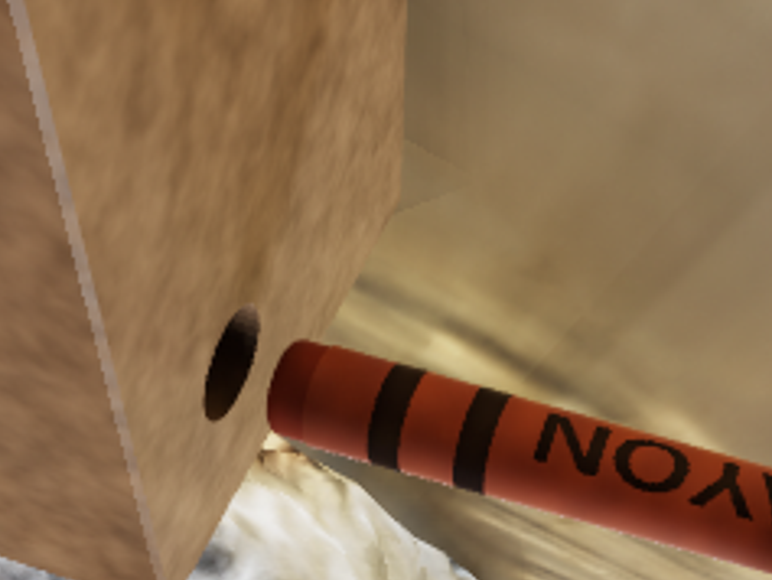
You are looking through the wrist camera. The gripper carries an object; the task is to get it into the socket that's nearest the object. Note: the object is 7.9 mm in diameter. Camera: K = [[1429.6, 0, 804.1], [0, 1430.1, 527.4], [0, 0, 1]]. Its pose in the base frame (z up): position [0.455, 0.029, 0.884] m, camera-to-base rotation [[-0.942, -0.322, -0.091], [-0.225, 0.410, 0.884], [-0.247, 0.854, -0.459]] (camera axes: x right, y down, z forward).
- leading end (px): (284, 385)
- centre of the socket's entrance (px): (232, 363)
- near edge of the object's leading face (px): (267, 379)
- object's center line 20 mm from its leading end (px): (542, 457)
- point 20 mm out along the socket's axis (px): (489, 450)
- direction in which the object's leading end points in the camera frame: [-0.96, -0.27, -0.04]
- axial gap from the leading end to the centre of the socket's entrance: 4 mm
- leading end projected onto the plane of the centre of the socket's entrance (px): (231, 367)
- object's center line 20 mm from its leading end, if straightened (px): (539, 471)

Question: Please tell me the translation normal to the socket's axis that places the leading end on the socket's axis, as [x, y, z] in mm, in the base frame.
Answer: [0.0, -0.2, -0.3]

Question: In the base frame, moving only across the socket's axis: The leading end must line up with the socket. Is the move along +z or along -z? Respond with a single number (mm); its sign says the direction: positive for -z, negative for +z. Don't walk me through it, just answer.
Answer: 0

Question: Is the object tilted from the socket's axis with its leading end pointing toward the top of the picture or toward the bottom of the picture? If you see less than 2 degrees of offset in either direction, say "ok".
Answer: down

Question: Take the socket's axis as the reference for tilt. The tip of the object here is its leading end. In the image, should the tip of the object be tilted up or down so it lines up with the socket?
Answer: up

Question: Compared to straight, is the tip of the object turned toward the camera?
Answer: No

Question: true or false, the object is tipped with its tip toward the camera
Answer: false

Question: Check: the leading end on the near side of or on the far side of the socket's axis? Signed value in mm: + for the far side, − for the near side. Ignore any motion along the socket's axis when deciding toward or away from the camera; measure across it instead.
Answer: 0

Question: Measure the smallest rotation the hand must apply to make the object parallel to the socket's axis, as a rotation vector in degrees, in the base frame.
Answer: [0, 1, -4]
